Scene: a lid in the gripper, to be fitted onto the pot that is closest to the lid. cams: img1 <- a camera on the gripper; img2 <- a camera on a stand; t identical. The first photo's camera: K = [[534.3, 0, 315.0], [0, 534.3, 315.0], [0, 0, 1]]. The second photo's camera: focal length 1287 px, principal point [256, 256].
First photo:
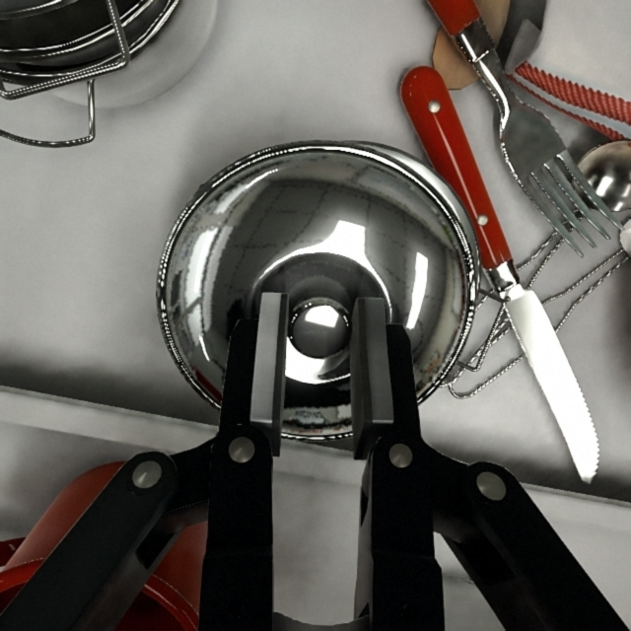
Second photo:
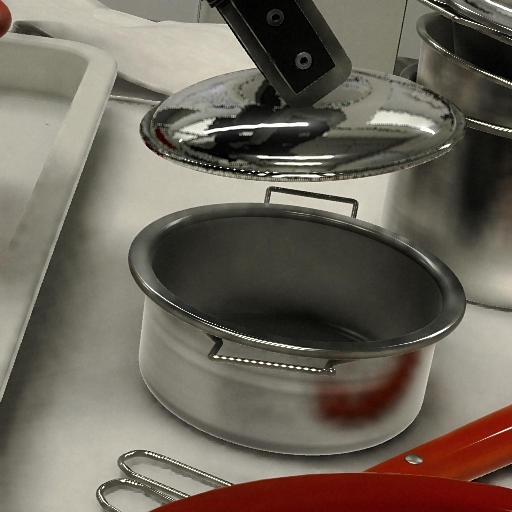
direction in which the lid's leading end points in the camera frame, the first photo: [-0.03, -0.38, 0.92]
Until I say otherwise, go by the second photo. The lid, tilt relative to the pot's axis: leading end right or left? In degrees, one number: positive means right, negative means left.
9
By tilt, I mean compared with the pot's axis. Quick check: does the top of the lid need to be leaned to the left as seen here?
No.
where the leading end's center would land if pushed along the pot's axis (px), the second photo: [283, 245]
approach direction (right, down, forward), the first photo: [-0.07, -0.23, 0.97]
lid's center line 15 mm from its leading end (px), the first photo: [319, 325]
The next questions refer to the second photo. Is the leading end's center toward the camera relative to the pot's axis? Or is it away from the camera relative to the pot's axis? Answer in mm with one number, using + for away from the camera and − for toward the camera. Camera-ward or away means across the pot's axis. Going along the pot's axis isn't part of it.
14.1
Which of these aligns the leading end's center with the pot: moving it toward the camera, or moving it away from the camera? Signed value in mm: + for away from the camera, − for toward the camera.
-14.1
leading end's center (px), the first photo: [317, 305]
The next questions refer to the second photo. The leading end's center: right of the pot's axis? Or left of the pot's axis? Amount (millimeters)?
left, 5.5 mm
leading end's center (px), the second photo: [302, 126]
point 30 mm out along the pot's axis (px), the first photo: [363, 296]
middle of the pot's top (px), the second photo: [298, 267]
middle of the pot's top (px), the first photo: [350, 281]
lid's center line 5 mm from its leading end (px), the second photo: [302, 110]
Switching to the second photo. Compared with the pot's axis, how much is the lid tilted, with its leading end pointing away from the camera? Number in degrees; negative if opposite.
1
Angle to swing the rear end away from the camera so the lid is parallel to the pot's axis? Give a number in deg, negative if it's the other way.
1
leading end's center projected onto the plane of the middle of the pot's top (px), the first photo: [310, 283]
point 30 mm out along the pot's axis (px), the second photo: [314, 172]
